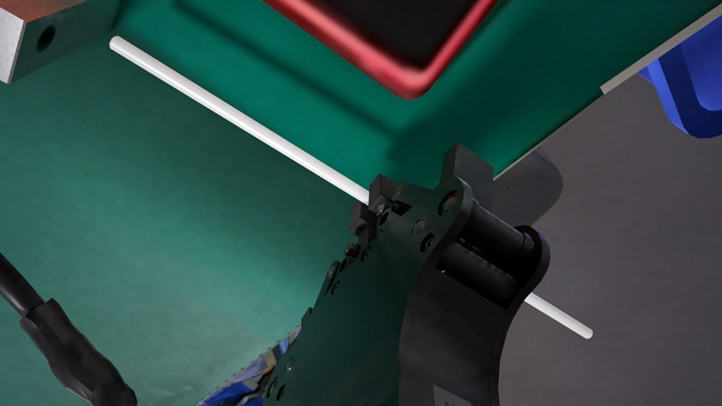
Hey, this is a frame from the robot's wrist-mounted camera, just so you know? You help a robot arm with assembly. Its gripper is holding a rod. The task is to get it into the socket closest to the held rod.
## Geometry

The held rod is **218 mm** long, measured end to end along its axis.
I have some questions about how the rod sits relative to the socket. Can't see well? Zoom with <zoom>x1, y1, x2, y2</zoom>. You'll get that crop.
<zoom>10, 0, 240, 230</zoom>
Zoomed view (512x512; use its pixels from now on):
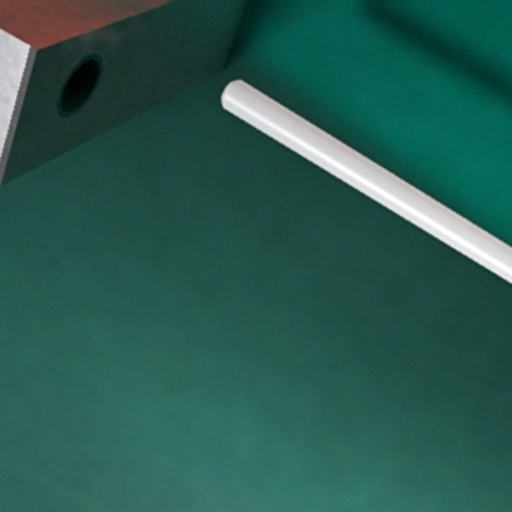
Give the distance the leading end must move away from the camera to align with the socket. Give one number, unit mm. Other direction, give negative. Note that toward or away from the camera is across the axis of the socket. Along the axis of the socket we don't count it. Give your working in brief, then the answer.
Leading end at (228, 91), socket at (80, 85)
Gap along the axis ≈ 10.3 mm
Pushed straight in, it lands at (153, 47)
Its miss has a component of 44.1 px away from the camera
Scale that way ≈ 3.11 px/mm
Offset = 44.1 / 3.11 = 14.2 mm
Answer: -14.2
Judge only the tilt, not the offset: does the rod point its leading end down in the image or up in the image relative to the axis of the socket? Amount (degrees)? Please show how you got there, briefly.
Leading end at (228, 91)
30 mm back along its center line: (423, 211)
If it were straight, that would be at (427, 208)
The difference has a component of 4.7 px down in the image
At about 6.65 px/mm, that's 4.7 / 6.65 = 0.7 mm
Its tail end leans asin(0.7 / 30) = 1° that way, so its leading end points up in the image
Answer: 1° up
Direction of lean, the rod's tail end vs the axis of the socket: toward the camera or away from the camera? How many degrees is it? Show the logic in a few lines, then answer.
Leading end at (228, 91)
30 mm back along its center line: (423, 211)
If it were straight, that would be at (427, 208)
The difference has a component of 1.1 px toward the camera
At about 0.6 px/mm, that's 1.1 / 0.6 = 1.8 mm
Its tail end leans asin(1.8 / 30) = 3° that way, so its leading end points away from the camera
Answer: 3° toward
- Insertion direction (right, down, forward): [-0.82, -0.47, -0.32]
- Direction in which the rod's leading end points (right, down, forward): [-0.82, -0.50, -0.27]
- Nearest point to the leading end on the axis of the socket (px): (165, 133)
